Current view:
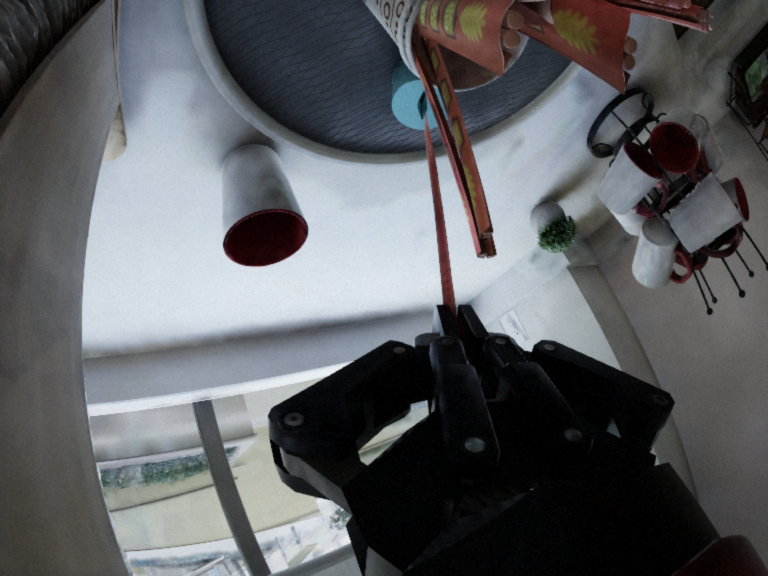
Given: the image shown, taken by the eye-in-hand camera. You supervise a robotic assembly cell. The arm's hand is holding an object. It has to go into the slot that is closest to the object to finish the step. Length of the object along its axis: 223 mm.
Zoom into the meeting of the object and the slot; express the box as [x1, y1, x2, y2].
[370, 60, 530, 220]
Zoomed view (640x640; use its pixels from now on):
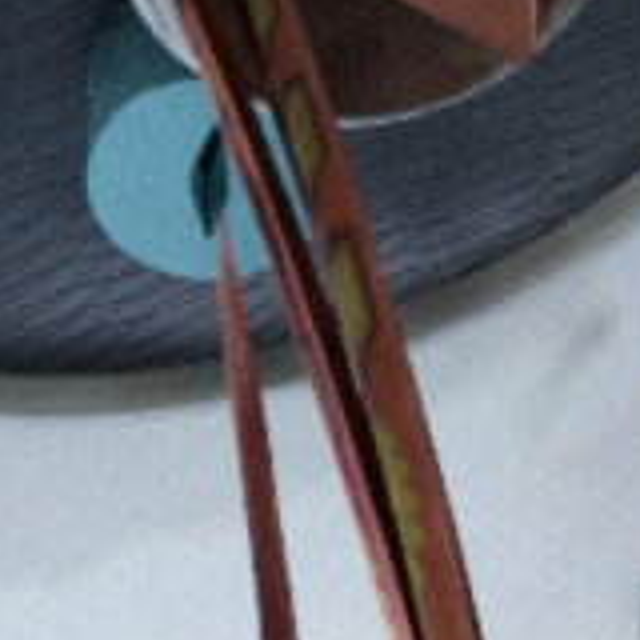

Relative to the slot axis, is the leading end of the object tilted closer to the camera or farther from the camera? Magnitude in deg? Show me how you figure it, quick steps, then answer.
Leading end at (219, 256)
50 mm back along its center line: (239, 378)
If it were straight, that would be at (228, 391)
The difference has a component of 11.5 px closer to the camera
At about 3.9 px/mm, that's 11.5 / 3.9 = 2.9 mm
Its rear end leans asin(2.9 / 50) = 3° that way, so its leading end points farther from the camera
Answer: 3° farther

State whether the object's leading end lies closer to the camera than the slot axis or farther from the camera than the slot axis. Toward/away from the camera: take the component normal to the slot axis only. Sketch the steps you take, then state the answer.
Leading end at (219, 256), slot at (209, 182)
Gap along the axis ≈ 7.2 mm
Pushed straight in, it lands at (218, 239)
Its miss has a component of 57.3 px farther from the camera
Scale that way ≈ 3.68 px/mm
Offset = 57.3 / 3.68 = 15.6 mm
Answer: farther

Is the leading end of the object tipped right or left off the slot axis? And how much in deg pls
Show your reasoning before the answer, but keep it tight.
Leading end at (219, 256)
50 mm back along its center line: (239, 378)
If it were straight, that would be at (228, 391)
The difference has a component of 11.7 px right
At about 5.08 px/mm, that's 11.7 / 5.08 = 2.3 mm
Its rear end leans asin(2.3 / 50) = 3° that way, so its leading end points left
Answer: 3° left

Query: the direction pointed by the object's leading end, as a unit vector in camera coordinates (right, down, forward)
[0.01, -0.84, 0.55]

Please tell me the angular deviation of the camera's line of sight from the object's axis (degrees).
30
